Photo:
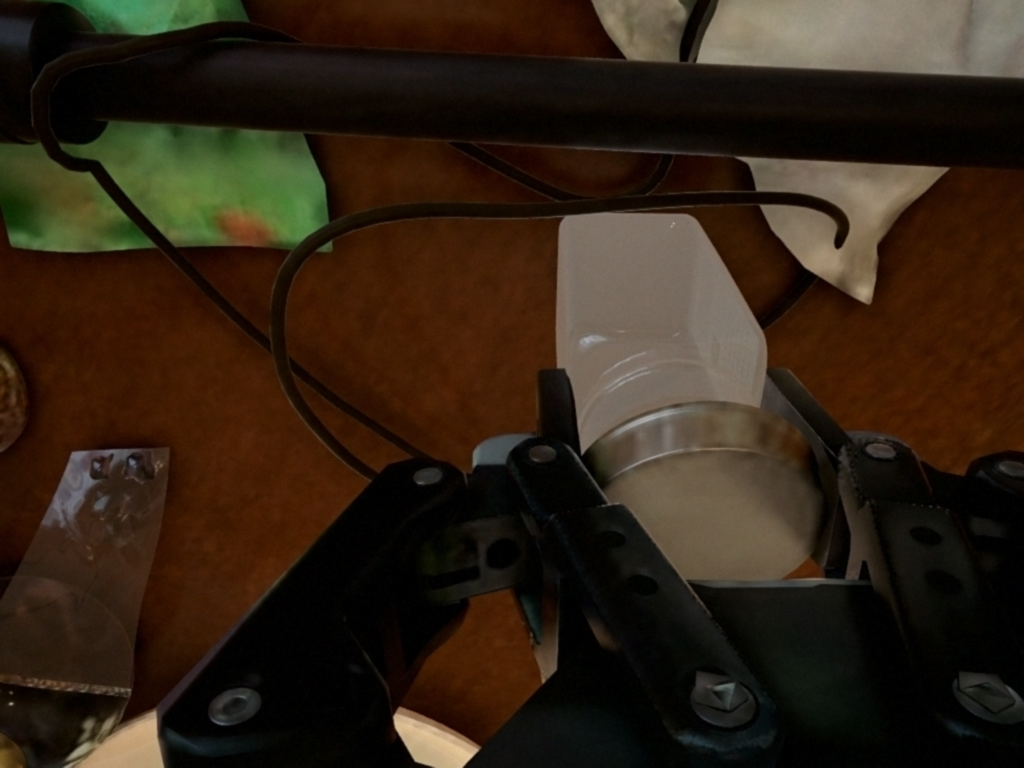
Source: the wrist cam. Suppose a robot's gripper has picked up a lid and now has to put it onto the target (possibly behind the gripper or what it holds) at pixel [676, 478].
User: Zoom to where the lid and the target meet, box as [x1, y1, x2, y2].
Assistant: [520, 330, 890, 700]
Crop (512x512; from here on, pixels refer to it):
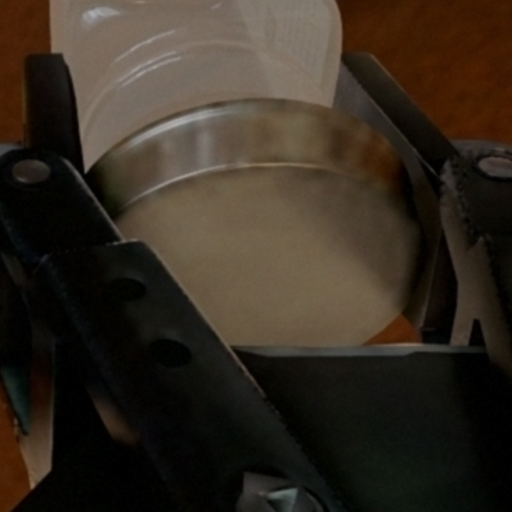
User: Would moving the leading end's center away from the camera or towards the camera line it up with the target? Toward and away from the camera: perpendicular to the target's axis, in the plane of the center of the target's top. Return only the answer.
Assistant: Away
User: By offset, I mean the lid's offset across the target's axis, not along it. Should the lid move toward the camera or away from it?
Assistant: away
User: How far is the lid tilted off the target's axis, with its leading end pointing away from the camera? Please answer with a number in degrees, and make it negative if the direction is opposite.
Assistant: -11
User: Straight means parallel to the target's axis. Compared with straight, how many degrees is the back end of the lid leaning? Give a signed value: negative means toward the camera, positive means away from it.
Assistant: +11°
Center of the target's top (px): (216, 205)
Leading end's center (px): (234, 219)
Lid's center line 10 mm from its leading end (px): (247, 280)
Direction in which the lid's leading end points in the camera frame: [0.01, -0.66, 0.75]
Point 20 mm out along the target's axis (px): (245, 303)
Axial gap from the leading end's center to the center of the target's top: 6.2 mm
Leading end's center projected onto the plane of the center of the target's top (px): (225, 192)
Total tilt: 12°
